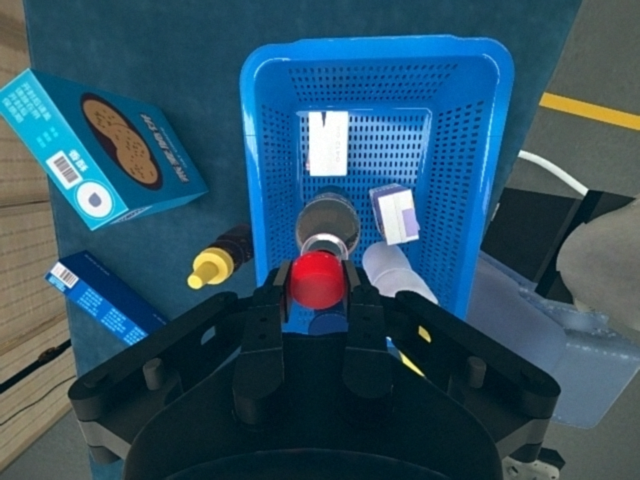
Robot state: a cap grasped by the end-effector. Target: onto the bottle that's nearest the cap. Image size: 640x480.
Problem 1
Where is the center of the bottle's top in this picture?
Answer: (322, 265)
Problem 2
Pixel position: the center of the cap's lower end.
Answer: (317, 272)
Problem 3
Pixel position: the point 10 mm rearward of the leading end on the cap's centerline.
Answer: (317, 283)
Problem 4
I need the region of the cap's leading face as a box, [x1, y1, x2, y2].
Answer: [291, 251, 342, 290]
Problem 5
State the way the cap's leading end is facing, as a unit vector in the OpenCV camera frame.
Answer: [-0.01, -0.54, 0.84]
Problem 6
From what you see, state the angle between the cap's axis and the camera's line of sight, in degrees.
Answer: 40
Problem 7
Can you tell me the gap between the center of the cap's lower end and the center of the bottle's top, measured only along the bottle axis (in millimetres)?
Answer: 9.1
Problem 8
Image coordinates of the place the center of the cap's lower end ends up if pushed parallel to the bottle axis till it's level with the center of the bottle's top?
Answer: (318, 265)
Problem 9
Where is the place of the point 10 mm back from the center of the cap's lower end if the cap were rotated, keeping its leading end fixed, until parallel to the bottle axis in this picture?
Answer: (315, 279)
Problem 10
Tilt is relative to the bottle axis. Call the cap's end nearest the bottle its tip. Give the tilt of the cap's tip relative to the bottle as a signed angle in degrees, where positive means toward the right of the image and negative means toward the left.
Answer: -7°
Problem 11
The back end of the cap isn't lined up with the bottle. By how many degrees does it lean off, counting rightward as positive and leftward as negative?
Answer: +7°
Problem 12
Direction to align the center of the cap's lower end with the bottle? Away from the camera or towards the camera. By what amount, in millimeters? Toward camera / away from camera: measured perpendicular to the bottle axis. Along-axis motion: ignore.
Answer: 0.6 mm towards
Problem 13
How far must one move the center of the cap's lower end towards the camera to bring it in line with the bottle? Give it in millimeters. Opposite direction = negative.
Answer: 0.6
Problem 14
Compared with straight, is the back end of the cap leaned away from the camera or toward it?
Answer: Away from the camera
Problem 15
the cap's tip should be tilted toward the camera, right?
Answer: no
